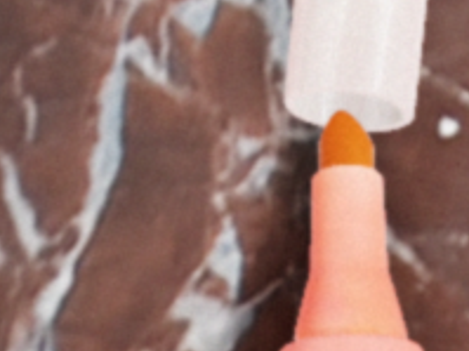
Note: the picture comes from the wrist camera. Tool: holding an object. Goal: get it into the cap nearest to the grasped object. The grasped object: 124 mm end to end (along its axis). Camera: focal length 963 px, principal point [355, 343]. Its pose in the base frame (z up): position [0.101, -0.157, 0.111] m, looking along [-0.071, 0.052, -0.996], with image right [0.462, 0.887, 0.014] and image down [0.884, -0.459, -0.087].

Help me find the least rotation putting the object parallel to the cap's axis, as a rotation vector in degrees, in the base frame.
[5, 8, -7]
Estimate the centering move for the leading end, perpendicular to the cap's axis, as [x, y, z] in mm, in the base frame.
[0.1, 0.2, 0.2]
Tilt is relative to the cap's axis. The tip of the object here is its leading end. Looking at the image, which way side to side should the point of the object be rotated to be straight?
Right
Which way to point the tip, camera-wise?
Toward the camera.
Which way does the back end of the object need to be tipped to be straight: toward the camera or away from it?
The back end needs to be tipped away from the camera.
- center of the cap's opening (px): [348, 111]
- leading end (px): [345, 119]
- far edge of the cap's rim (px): [347, 127]
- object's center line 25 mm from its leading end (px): [350, 340]
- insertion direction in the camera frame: [0.10, -0.99, 0.09]
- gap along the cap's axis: 0.9 mm
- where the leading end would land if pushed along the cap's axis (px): [346, 111]
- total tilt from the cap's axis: 12°
